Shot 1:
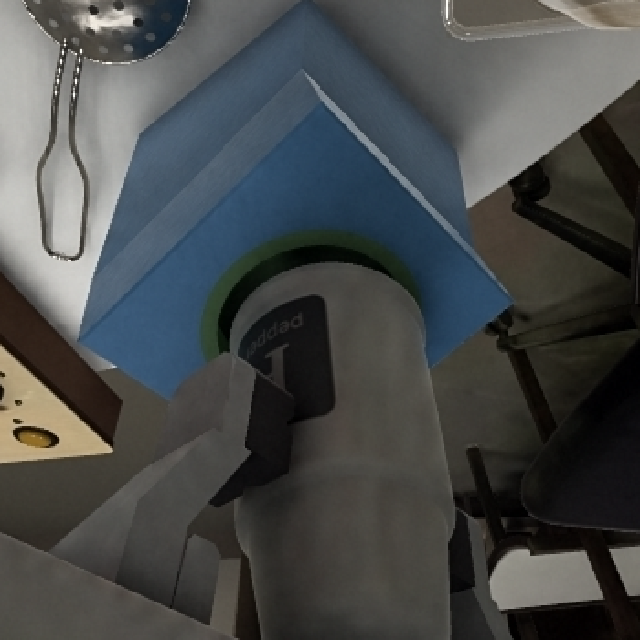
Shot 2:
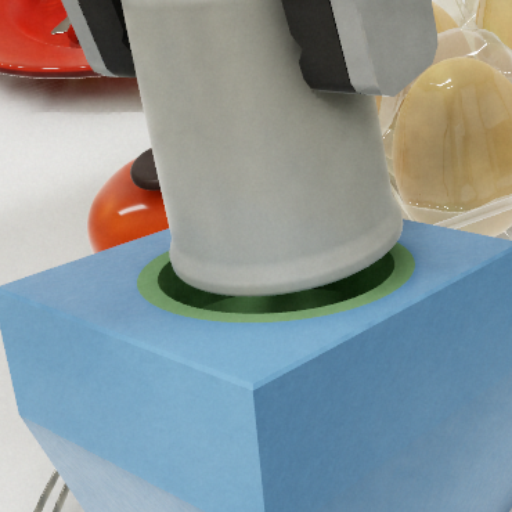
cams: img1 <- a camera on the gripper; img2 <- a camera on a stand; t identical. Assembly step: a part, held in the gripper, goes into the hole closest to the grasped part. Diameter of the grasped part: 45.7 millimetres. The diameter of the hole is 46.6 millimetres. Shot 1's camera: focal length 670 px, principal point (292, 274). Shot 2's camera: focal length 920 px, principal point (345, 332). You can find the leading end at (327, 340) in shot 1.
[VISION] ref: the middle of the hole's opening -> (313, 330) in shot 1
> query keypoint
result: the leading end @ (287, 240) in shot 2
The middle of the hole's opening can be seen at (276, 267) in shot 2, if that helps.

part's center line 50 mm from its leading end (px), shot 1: (345, 528)
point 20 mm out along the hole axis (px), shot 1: (328, 382)
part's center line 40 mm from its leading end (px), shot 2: (246, 34)
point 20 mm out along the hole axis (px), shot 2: (268, 167)
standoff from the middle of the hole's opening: 5.1 mm
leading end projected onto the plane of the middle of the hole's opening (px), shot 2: (289, 265)
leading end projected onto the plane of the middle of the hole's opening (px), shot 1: (323, 327)

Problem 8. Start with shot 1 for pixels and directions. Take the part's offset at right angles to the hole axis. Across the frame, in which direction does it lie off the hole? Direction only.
right

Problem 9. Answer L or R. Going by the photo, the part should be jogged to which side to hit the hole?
L

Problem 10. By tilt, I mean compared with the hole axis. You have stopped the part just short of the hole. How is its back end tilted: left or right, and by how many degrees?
Left, 8°

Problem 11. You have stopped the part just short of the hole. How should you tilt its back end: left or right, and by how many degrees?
Right, 8°

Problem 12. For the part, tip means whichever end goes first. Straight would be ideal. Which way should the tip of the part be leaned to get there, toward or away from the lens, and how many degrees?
Away from the lens, 4°

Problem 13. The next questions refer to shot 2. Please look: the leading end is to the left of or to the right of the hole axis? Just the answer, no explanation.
right
